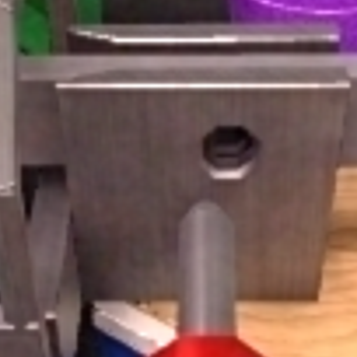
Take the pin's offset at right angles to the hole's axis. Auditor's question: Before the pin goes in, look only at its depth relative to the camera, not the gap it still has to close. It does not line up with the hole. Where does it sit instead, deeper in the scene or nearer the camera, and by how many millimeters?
Nearer the camera, 7.4 mm
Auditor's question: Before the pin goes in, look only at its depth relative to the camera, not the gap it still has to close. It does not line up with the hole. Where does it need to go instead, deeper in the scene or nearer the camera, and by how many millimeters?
Deeper in the scene, 7.4 mm
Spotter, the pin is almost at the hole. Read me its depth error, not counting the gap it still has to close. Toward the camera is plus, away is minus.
+7.4 mm
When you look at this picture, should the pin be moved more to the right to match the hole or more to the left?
right
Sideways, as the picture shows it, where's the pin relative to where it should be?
Too far left
